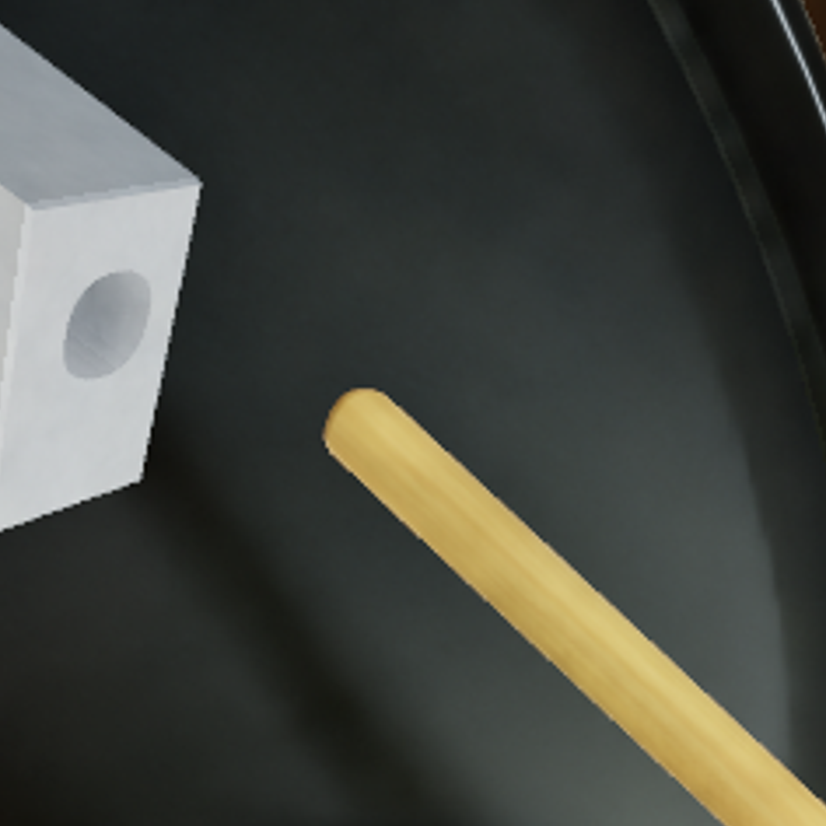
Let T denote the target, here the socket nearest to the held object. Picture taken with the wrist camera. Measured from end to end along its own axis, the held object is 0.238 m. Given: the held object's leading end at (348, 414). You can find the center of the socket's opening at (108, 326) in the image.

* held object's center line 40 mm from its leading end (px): (675, 721)
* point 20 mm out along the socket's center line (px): (302, 471)
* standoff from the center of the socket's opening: 22 mm
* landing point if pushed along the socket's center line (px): (131, 250)
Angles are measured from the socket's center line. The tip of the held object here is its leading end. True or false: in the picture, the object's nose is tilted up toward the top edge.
True
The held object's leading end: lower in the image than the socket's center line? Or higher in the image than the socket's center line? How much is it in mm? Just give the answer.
higher, 7 mm
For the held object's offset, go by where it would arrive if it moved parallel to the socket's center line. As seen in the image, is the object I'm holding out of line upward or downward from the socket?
upward
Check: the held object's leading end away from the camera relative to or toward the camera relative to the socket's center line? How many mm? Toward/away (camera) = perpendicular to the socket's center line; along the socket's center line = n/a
toward, 3 mm
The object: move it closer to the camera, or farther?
Farther
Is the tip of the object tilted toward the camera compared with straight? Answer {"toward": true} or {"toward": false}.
{"toward": false}
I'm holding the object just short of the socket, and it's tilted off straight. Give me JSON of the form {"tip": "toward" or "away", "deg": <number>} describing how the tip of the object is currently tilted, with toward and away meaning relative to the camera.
{"tip": "away", "deg": 8}
